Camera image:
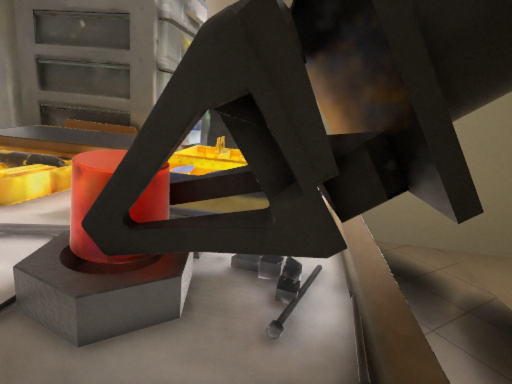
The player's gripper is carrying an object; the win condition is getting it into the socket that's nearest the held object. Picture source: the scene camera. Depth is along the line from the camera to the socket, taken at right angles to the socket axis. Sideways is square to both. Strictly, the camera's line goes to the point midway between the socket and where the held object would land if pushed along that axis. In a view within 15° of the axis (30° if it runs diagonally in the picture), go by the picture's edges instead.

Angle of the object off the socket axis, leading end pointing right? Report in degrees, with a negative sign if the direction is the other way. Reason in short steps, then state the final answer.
Leading end at (122, 239)
10 mm back along its center line: (122, 216)
If it were straight, that would be at (121, 216)
The difference has a component of 0.6 px right
At about 2.77 px/mm, that's 0.6 / 2.77 = 0.2 mm
Its back end leans asin(0.2 / 10) = 1° that way, so its leading end points left
Answer: -1
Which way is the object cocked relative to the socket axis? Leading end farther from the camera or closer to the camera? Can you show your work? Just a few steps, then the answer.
If it were straight, the object would be seen about 67° from end-on
It's seen about 63° from end-on
Its back end leans 67 - 63 = 4° closer to the camera, so its leading end points farther from the camera
Answer: Farther
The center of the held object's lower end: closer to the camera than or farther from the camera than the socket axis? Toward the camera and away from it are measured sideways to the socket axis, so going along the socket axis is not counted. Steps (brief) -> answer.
Leading end at (122, 239), socket at (116, 249)
Gap along the axis ≈ 1.9 mm
Pushed straight in, it lands at (122, 244)
Its miss has a component of 5.3 px farther from the camera
Scale that way ≈ 1.05 px/mm
Offset = 5.3 / 1.05 = 5.0 mm
Answer: Farther
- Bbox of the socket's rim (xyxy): [59, 231, 166, 274]
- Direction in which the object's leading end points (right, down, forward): [-0.14, 0.94, 0.30]
